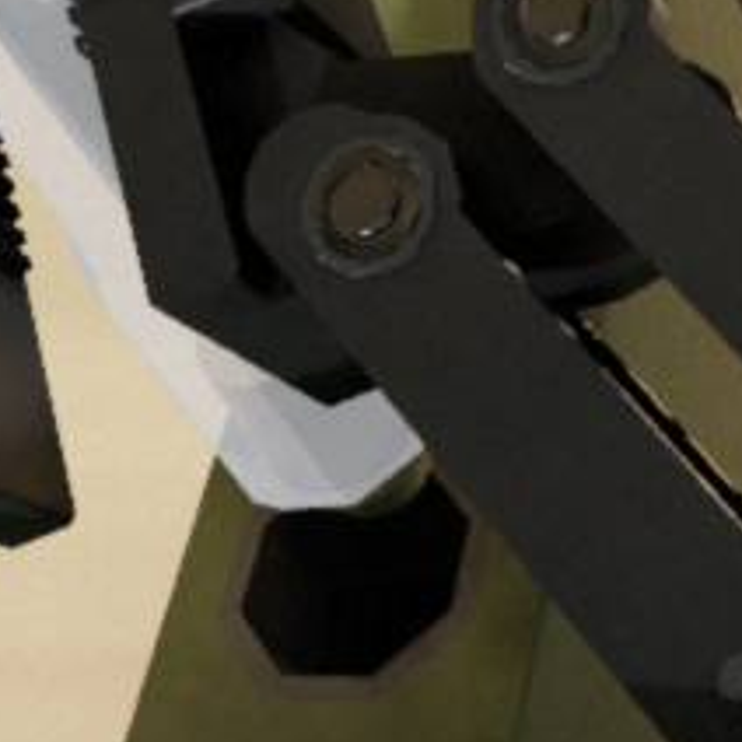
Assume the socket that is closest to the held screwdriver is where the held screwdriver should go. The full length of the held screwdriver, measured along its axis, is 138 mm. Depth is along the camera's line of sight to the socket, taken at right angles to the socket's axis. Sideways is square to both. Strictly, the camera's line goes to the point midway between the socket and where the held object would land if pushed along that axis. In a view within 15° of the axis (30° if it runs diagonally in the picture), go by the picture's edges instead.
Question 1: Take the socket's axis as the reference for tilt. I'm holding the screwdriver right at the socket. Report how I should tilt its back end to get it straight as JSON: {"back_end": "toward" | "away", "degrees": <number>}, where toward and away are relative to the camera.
{"back_end": "toward", "degrees": 6}
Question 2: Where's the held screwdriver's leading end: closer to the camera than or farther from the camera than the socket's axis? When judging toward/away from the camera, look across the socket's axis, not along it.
Closer
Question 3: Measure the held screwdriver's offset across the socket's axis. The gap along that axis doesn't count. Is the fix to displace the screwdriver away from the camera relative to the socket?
Yes
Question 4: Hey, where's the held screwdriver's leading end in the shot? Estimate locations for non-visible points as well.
(387, 478)
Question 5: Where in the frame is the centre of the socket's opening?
(354, 566)
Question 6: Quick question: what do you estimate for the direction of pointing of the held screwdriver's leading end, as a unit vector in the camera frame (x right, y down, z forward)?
[0.44, 0.74, 0.51]
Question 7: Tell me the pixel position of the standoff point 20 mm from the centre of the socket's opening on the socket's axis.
(198, 374)
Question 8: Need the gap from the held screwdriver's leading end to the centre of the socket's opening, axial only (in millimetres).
7.6 mm
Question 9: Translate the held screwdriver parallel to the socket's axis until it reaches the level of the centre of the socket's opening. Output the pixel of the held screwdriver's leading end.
(441, 548)
